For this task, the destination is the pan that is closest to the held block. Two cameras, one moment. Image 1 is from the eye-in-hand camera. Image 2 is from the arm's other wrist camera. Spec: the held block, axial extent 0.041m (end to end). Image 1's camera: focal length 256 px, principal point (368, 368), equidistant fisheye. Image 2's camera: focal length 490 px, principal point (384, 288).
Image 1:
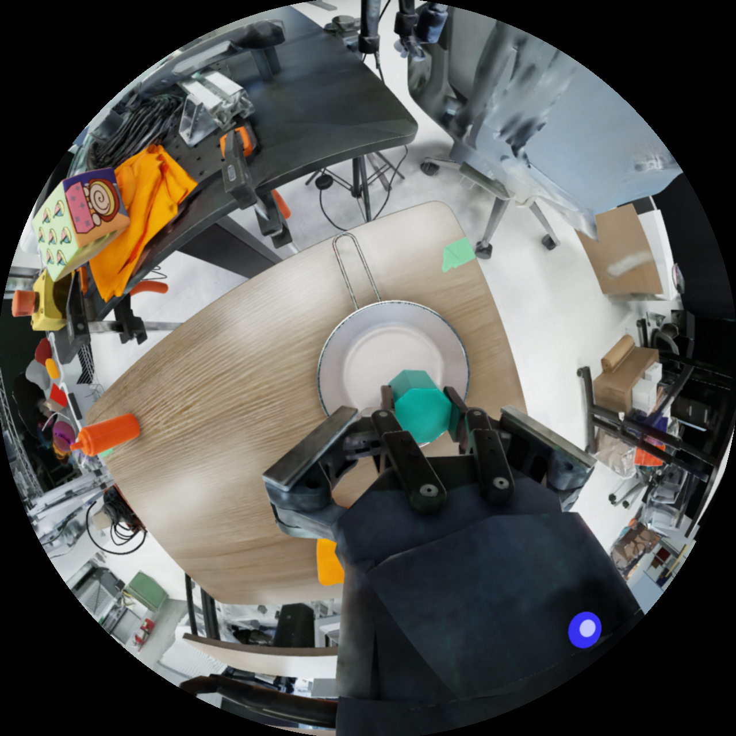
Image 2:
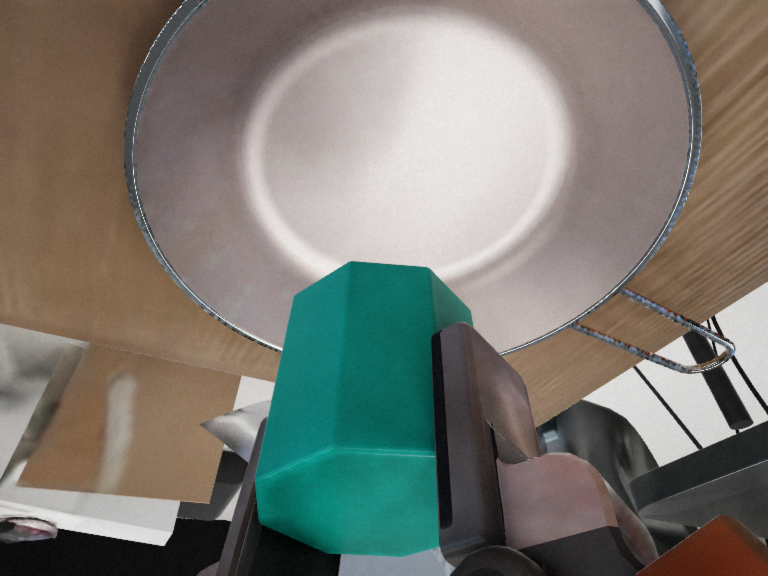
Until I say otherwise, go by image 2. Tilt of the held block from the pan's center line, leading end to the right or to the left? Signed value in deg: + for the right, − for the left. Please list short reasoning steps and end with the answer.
Leading end at (379, 327)
30 mm back along its center line: (377, 451)
If it were straight, that would be at (383, 460)
The difference has a component of 4.8 px to the left
At about 5.6 px/mm, that's 4.8 / 5.6 = 0.9 mm
Its rear end leans asin(0.9 / 30) = 2° that way, so its leading end points to the right
Final answer: 2
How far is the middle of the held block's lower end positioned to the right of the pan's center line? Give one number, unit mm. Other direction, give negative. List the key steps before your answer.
Leading end at (379, 327), pan at (409, 231)
Gap along the axis ≈ 28.9 mm
Pushed straight in, it lands at (376, 238)
Its miss has a component of 33.2 px to the left
Scale that way ≈ 3.86 px/mm
Offset = 33.2 / 3.86 = 8.6 mm
Final answer: -8.6
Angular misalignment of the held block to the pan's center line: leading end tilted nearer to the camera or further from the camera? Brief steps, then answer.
If it were straight, the held block would be seen about 53° from end-on
It's seen about 46° from end-on
Its rear end leans 53 - 46 = 7° nearer to the camera, so its leading end points further from the camera
Final answer: Further
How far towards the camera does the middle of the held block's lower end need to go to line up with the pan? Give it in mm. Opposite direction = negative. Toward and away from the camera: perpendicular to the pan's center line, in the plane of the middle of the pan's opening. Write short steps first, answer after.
Image 2: leading end at (379, 327), pan at (409, 231)
Image 1: leading end at (412, 393), pan at (396, 381)
Let g be the gap along the axis, d the offset away from image 2's camera, and s the offset to the right in image 2
s ≈ -8.6 mm
In image 2 it looks 20.4 mm out along the axis: 0.67 g + 0.74 d + 0.04 s = 20.4
In image 1 it looks 4.5 mm across the axis (right is positive): 0.95 d - 0.32 s = 4.5
Solving: g = 28.9 mm, d = 1.8 mm
Final answer: 1.8
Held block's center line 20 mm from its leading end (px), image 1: (416, 403)
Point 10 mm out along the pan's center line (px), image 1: (398, 383)
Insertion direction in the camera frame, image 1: [-0.03, -0.15, 0.99]
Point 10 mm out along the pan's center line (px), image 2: (412, 258)
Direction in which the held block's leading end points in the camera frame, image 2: [0.01, -0.66, 0.75]
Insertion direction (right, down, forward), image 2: [-0.03, -0.75, 0.66]
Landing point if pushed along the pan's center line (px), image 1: (405, 385)
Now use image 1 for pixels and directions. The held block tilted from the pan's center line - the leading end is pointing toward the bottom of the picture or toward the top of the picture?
Up
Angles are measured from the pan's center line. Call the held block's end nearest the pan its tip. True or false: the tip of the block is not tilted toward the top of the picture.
False
